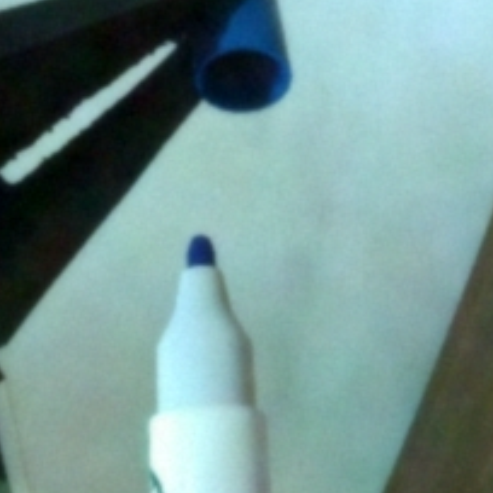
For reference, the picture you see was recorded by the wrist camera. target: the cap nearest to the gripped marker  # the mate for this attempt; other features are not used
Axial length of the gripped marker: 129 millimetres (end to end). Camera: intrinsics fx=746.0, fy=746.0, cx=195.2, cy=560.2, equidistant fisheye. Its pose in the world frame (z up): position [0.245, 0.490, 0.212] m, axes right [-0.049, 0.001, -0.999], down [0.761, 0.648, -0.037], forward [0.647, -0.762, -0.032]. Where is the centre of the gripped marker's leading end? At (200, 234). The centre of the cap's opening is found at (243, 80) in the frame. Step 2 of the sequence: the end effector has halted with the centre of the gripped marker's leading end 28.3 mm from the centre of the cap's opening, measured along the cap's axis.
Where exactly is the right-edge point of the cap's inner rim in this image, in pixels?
(286, 79)
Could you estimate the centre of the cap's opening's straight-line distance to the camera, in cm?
12.5 cm
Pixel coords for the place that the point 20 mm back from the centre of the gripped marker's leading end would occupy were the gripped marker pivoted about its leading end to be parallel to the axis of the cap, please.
(205, 357)
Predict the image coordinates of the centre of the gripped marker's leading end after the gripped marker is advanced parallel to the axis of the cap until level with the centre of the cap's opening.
(194, 100)
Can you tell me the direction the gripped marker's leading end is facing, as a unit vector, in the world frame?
[-0.71, -0.70, 0.07]
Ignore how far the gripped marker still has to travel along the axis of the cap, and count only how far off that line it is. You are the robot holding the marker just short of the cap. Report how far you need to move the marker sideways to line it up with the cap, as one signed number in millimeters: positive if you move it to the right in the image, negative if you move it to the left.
+8.0 mm
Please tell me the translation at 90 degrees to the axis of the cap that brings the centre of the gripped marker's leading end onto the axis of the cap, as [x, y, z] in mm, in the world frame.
[-4.1, 2.6, -7.5]
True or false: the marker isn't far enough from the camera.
False
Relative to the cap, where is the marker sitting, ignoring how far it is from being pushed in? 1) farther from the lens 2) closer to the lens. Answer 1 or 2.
1
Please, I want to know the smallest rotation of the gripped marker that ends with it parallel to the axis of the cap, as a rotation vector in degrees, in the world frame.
[1, 0, 7]
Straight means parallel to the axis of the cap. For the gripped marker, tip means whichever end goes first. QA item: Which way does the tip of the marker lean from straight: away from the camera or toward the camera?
The tip leans 7° toward the camera.
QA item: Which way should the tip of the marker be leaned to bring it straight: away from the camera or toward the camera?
The tip should be leaned 7° away from the camera.
